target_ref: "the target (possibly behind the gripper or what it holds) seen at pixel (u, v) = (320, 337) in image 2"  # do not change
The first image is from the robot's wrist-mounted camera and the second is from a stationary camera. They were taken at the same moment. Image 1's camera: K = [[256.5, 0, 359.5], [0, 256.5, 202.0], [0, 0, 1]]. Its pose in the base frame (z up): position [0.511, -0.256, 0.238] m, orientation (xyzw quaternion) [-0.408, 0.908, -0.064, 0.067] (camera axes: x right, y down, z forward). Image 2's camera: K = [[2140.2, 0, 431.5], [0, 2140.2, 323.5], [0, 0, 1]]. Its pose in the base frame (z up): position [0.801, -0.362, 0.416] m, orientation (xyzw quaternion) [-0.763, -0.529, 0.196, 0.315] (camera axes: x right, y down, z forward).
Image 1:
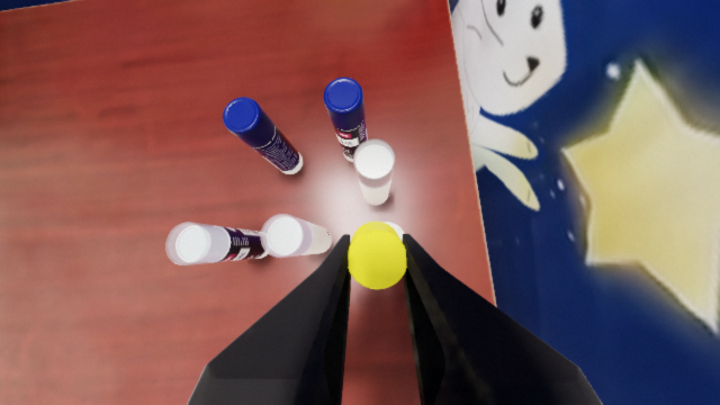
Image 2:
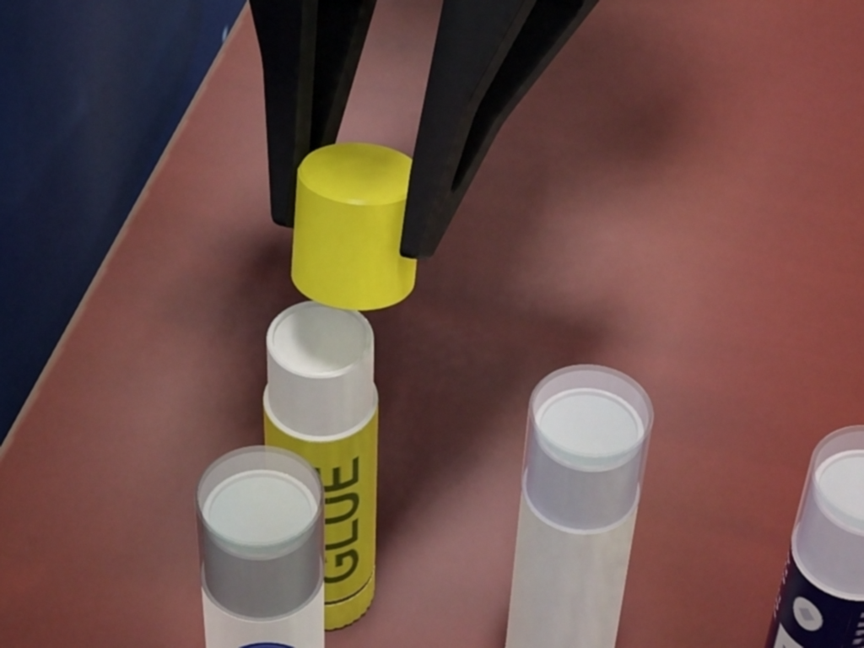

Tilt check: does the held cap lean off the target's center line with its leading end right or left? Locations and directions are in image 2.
left

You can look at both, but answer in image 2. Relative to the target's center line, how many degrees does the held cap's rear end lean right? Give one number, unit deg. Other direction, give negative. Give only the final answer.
3

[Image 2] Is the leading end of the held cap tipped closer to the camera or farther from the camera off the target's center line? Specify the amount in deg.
closer, 14°

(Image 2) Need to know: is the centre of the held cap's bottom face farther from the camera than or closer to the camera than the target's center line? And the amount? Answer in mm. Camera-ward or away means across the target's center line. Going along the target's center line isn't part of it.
farther, 0.1 mm

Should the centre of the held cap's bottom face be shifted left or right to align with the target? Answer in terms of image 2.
left
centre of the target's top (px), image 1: x=386, y=241
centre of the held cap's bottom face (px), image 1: x=375, y=245
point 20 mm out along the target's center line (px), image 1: x=388, y=240
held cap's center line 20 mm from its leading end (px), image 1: x=376, y=257
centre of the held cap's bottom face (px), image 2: x=352, y=277
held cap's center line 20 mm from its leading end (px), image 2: x=359, y=192
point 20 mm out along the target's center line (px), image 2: x=319, y=269
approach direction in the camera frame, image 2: [-0.03, 0.69, 0.72]
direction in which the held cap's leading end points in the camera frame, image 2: [-0.09, 0.84, 0.53]
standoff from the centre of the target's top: 17.5 mm
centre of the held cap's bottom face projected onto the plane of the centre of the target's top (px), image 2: x=352, y=336
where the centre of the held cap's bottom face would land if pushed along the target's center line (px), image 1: x=376, y=245

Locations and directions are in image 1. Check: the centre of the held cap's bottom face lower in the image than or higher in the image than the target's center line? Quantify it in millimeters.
lower, 2.6 mm

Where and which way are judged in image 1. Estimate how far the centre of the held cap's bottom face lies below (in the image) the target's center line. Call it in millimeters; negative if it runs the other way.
2.6

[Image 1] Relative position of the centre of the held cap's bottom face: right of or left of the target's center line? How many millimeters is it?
left, 6.2 mm

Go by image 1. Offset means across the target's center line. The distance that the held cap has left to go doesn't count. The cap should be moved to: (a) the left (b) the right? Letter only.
b
